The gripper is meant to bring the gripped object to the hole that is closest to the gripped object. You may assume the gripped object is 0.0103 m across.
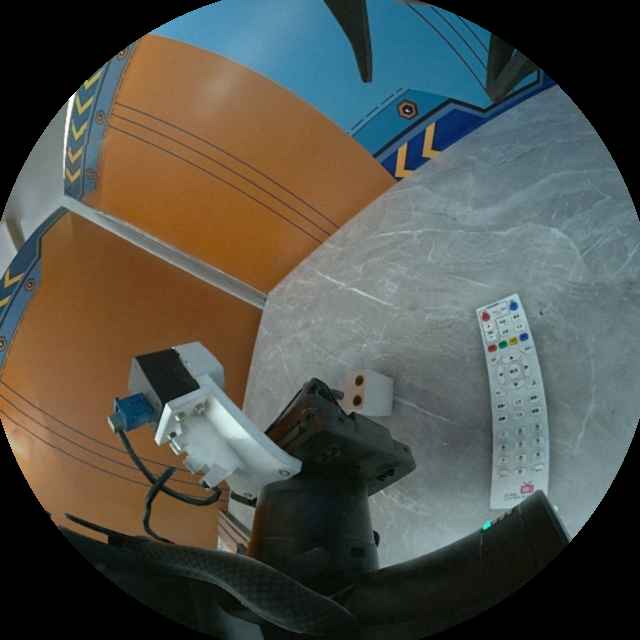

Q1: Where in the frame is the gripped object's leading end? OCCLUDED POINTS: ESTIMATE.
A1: (340, 395)
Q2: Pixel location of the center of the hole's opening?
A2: (357, 400)
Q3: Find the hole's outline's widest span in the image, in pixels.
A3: 10 px
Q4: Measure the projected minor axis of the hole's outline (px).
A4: 8 px
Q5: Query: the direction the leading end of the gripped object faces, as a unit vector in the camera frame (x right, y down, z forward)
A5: [0.73, 0.37, 0.57]
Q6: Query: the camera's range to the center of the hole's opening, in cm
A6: 24.2 cm
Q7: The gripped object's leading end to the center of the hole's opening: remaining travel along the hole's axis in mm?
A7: 23.8 mm
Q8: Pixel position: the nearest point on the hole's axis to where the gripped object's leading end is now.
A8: (340, 396)
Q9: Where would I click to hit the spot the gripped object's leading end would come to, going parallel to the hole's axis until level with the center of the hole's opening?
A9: (357, 400)
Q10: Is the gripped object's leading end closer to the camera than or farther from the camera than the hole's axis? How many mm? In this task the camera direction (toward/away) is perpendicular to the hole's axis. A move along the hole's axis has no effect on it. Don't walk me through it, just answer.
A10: Farther, 0.2 mm
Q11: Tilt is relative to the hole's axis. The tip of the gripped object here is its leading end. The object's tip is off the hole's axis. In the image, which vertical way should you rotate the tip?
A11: Down
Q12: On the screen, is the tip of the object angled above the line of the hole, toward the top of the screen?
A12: Yes
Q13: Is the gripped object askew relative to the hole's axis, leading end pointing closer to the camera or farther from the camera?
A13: Farther
